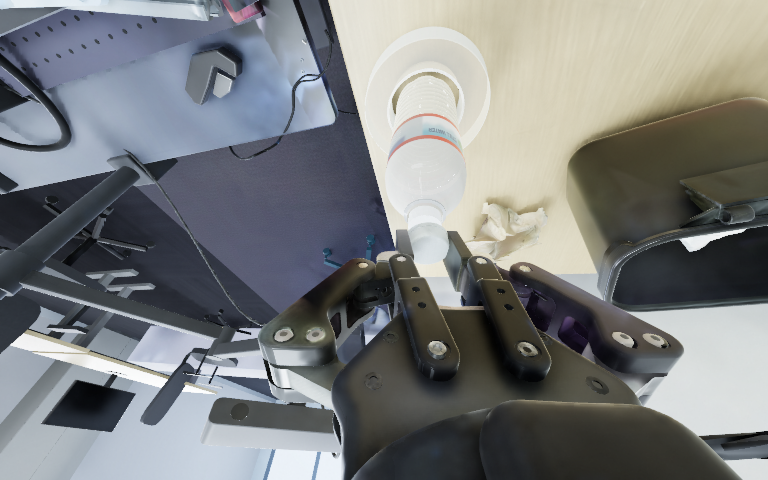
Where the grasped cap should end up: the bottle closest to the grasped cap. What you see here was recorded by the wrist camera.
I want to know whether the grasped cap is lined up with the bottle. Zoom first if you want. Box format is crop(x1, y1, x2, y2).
crop(390, 200, 490, 300)
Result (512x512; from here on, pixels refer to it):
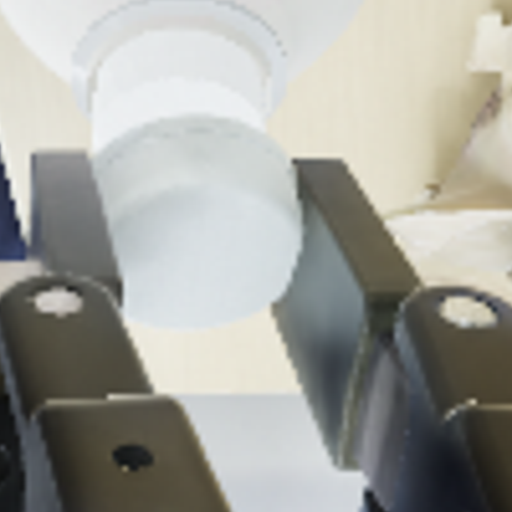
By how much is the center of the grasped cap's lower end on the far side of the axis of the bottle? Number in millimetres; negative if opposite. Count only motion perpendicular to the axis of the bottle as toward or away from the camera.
+1.5
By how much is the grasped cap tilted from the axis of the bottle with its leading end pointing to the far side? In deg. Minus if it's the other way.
+4.9
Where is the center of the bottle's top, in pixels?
x=177, y=139
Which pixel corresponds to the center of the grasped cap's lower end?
x=184, y=197
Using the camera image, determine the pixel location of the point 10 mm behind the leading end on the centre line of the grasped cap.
x=193, y=254
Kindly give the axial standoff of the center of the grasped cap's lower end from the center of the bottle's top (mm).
8.7 mm
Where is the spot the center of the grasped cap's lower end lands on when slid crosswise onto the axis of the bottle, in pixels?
x=176, y=189
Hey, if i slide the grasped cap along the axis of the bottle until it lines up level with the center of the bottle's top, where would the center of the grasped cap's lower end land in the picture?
x=184, y=146
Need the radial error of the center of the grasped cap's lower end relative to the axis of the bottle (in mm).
1.8 mm
